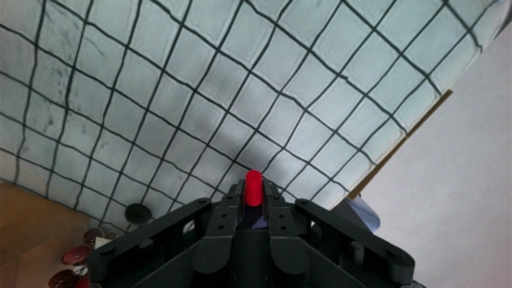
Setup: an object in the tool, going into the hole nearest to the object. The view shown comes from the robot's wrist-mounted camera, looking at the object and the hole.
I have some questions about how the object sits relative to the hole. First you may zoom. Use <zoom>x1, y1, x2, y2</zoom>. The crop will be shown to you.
<zoom>210, 160, 310, 260</zoom>
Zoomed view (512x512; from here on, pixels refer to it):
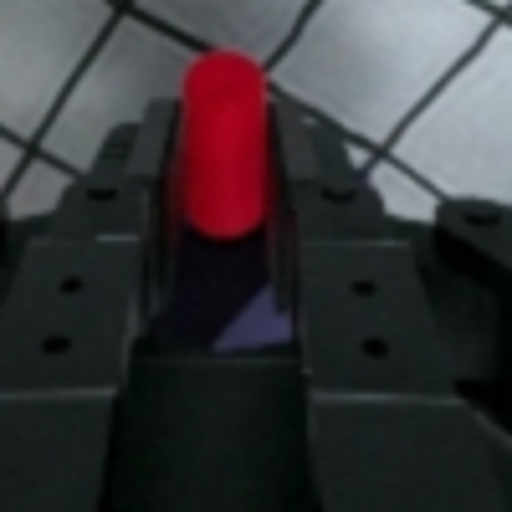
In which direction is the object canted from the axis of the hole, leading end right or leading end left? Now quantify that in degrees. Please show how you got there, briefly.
Leading end at (225,202)
30 mm back along its center line: (224,101)
If it were straight, that would be at (219,73)
The difference has a component of 3.7 px right
At about 5.32 px/mm, that's 3.7 / 5.32 = 0.7 mm
Its back end leans asin(0.7 / 30) = 1° that way, so its leading end points left
=> left, 1°
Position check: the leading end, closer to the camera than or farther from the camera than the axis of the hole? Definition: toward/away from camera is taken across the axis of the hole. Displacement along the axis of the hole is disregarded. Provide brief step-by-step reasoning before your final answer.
Leading end at (225,202), hole at (229,215)
Gap along the axis ≈ 5.5 mm
Pushed straight in, it lands at (226,224)
Its miss has a component of 9.1 px closer to the camera
Scale that way ≈ 3.29 px/mm
Offset = 9.1 / 3.29 = 2.8 mm
=> closer
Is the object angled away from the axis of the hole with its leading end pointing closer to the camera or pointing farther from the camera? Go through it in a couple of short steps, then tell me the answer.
Leading end at (225,202)
30 mm back along its center line: (224,101)
If it were straight, that would be at (219,73)
The difference has a component of 22.7 px closer to the camera
At about 2.8 px/mm, that's 22.7 / 2.8 = 8.1 mm
Its back end leans asin(8.1 / 30) = 16° that way, so its leading end points farther from the camera
=> farther
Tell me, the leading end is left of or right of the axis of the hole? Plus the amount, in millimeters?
left, 0.8 mm
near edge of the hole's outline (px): (231,248)
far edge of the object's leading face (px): (224,169)
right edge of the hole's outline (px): (275,212)
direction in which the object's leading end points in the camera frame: [0.00, 0.82, 0.57]
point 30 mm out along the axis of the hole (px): (224,90)
